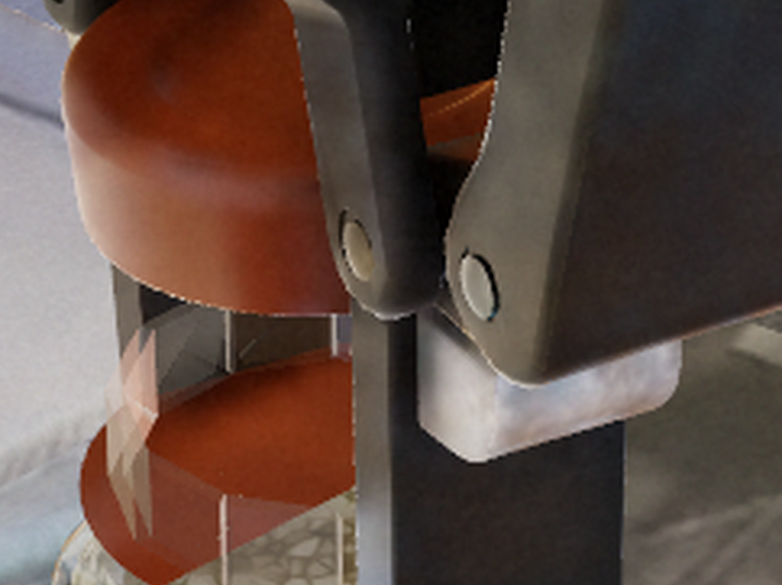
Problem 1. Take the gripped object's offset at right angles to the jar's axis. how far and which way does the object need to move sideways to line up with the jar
1.4 mm left
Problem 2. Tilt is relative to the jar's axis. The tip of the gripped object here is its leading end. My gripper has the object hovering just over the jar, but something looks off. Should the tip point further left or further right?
Further left.
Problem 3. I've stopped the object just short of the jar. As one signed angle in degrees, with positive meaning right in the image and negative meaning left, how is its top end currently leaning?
-6°
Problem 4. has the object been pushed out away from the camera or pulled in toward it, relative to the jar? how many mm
pushed out away from the camera, 1.7 mm
